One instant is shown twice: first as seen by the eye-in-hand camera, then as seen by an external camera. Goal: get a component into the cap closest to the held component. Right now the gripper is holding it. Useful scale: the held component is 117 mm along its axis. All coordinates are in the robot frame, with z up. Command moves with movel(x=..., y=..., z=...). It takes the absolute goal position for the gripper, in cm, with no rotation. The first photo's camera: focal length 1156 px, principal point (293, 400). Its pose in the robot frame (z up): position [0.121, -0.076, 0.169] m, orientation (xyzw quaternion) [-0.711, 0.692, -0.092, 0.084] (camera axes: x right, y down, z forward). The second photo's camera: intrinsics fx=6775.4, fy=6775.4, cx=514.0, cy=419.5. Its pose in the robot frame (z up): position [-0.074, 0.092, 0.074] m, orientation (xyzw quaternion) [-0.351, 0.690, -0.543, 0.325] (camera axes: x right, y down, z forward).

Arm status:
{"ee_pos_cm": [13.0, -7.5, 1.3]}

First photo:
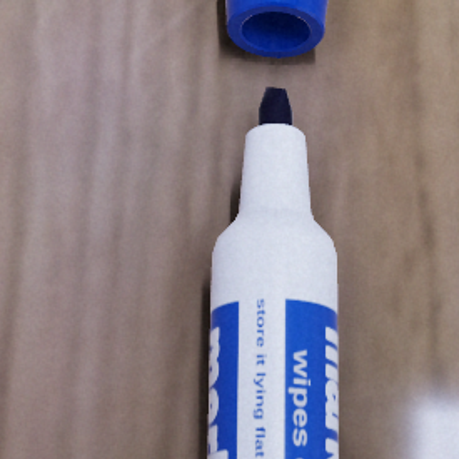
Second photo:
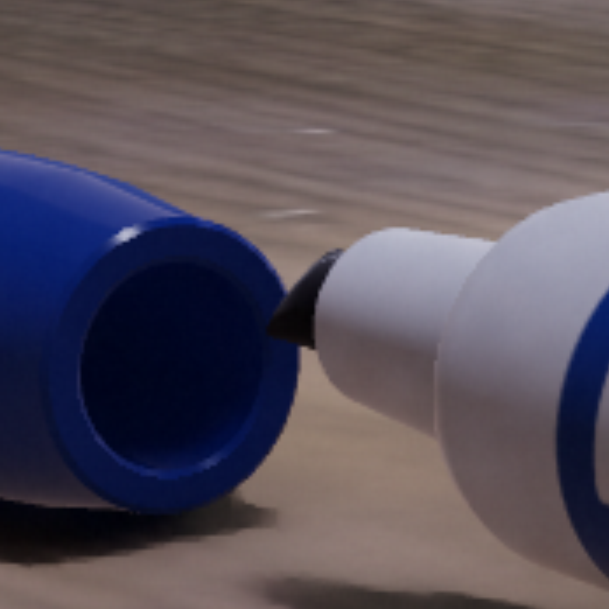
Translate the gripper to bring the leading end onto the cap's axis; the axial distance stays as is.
movel(x=13.0, y=-7.5, z=0.8)
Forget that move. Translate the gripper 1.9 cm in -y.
movel(x=13.0, y=-9.4, z=1.3)
